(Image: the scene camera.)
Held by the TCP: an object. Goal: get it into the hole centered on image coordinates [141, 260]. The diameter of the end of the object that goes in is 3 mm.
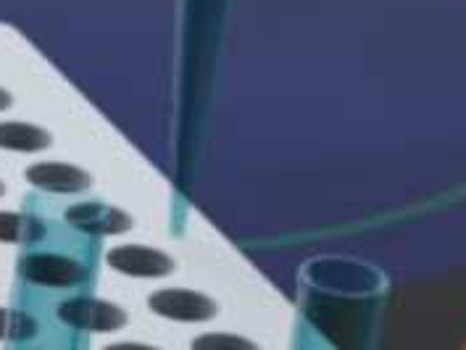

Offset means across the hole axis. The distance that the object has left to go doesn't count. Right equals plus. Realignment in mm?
-3.4 mm
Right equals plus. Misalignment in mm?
3.4 mm
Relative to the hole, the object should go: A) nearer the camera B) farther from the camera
A
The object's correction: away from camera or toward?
Toward the camera.
